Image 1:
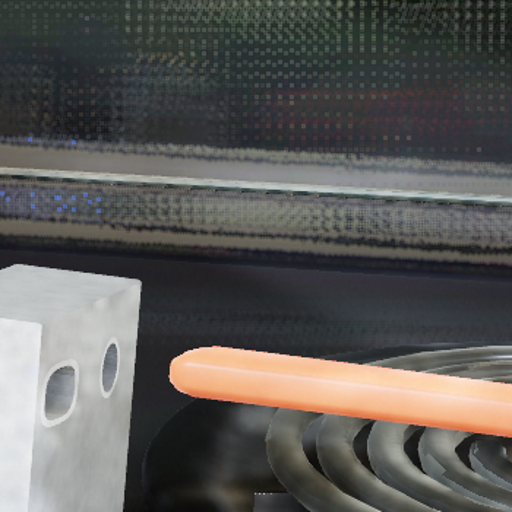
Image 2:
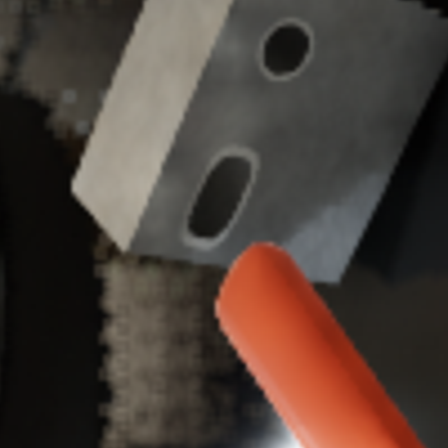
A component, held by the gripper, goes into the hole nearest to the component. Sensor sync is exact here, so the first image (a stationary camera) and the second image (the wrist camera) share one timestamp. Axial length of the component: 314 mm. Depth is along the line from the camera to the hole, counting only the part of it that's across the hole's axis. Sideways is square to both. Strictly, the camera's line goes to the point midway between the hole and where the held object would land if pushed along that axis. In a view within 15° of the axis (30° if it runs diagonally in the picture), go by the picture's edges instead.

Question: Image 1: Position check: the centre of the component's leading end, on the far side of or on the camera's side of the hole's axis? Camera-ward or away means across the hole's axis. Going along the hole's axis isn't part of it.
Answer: camera's side

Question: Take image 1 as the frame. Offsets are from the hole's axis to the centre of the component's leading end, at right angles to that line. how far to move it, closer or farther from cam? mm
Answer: farther, 4.7 mm

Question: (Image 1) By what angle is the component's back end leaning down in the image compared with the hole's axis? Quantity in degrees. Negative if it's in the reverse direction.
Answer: 0

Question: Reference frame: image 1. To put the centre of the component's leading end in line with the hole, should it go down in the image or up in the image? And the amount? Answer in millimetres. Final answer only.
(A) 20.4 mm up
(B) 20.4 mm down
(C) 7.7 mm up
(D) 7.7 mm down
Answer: D

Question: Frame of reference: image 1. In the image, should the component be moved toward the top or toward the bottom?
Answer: Bottom

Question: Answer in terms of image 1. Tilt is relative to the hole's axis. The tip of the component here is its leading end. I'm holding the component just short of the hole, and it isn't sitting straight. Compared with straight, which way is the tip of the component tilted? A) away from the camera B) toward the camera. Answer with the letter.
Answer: A

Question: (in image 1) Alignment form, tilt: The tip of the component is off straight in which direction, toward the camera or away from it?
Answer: The tip is off straight by 8° away from the camera.

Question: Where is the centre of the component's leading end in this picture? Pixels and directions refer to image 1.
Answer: (178, 368)

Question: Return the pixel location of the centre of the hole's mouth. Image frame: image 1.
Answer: (60, 392)

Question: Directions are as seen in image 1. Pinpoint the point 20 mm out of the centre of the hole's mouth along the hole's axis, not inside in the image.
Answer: (160, 406)

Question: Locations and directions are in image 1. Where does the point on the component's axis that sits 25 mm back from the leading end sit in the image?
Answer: (302, 383)

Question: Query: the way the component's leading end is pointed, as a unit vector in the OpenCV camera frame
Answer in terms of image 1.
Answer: [-0.90, -0.10, 0.43]

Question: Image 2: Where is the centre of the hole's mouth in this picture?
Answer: (220, 198)

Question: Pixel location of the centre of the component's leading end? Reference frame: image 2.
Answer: (241, 269)

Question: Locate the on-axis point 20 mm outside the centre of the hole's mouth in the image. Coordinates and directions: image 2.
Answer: (274, 249)

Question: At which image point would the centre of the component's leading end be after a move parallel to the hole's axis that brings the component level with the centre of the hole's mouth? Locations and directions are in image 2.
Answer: (177, 205)

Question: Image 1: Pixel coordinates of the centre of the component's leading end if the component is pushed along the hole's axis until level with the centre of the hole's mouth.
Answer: (58, 351)

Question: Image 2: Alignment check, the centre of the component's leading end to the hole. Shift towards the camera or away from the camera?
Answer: away
